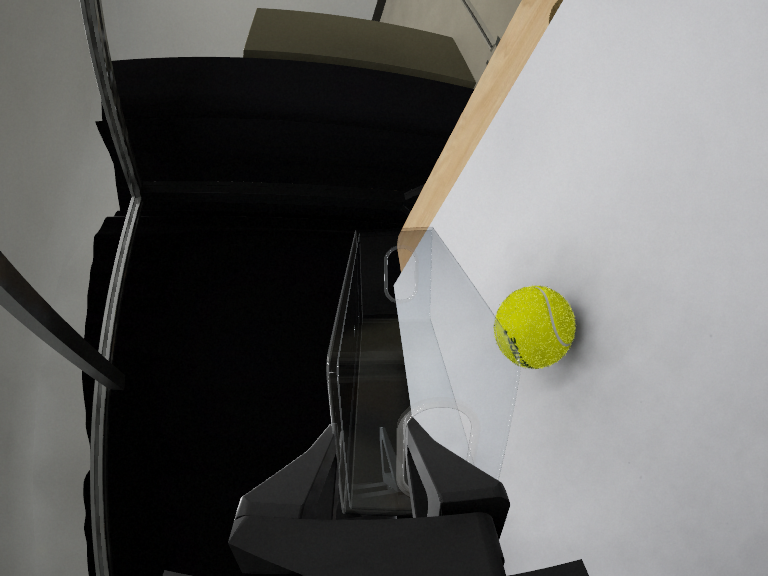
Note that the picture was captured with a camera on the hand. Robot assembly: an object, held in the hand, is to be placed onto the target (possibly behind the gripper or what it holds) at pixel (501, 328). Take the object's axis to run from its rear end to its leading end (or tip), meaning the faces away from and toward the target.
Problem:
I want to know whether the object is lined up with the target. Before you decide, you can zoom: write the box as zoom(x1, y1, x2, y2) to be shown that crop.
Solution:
zoom(250, 116, 710, 576)
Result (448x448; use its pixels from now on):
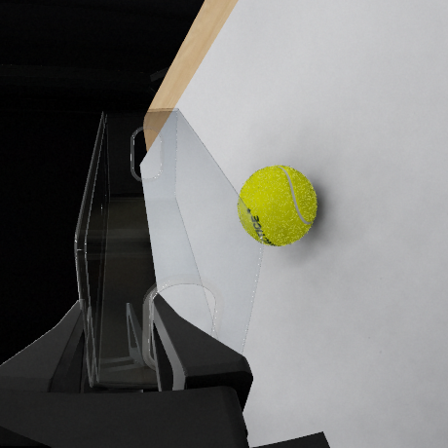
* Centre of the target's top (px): (245, 206)
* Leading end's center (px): (199, 207)
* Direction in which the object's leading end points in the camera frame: [1.00, -0.02, 0.02]
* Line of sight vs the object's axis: 79°
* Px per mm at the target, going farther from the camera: 0.7
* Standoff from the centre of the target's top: 42.2 mm
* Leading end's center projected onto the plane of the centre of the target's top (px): (248, 205)

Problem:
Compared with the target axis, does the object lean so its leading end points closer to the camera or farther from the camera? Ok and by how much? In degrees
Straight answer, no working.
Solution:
16° closer

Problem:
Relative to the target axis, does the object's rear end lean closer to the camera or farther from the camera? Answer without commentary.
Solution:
Farther

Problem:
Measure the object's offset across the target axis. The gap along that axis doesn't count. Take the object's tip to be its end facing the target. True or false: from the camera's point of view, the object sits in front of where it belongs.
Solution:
True

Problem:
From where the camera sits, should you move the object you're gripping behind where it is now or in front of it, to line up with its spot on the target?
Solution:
Behind

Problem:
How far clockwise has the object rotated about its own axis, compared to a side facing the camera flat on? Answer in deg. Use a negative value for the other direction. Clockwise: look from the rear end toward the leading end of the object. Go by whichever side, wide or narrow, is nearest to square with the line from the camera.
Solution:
26
